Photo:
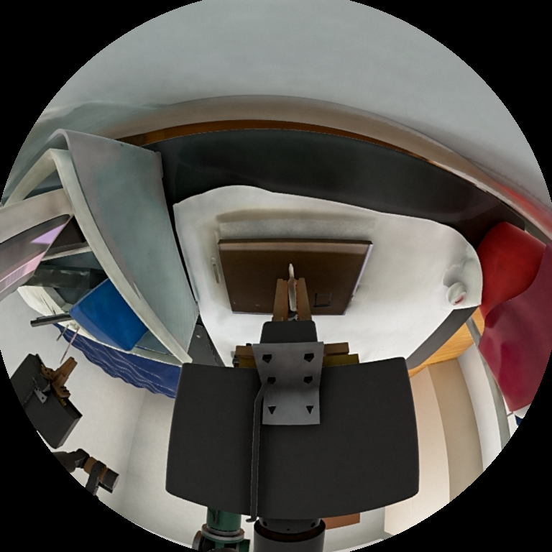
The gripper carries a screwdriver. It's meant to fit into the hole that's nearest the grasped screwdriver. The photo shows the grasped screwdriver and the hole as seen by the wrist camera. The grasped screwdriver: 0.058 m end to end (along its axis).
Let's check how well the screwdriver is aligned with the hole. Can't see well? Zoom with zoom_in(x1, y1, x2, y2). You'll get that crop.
zoom_in(250, 260, 350, 360)
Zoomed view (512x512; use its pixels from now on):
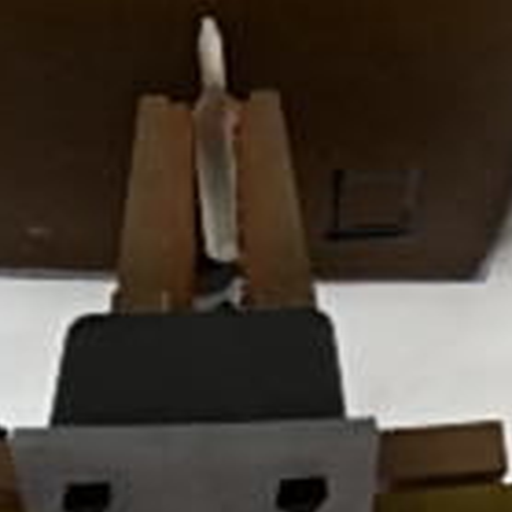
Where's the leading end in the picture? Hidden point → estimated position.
(228, 251)
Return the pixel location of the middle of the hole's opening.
(199, 265)
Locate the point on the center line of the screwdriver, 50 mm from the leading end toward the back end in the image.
(211, 57)
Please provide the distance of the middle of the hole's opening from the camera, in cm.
19.8 cm
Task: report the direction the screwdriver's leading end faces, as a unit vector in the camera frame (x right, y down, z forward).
[0.12, 0.69, 0.71]
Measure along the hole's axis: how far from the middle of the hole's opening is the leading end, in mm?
11 mm
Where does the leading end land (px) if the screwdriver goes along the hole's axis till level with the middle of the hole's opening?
(230, 287)
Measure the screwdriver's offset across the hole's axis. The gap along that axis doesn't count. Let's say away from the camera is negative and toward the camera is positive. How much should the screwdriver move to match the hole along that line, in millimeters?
-6 mm
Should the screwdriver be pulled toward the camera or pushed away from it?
pushed
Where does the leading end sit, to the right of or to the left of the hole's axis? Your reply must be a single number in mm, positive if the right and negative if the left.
6
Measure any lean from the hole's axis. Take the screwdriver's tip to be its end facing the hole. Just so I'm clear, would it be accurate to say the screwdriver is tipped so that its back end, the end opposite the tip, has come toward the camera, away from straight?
Yes
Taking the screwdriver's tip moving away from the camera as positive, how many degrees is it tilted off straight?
5°
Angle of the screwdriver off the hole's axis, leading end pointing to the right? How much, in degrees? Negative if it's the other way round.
1
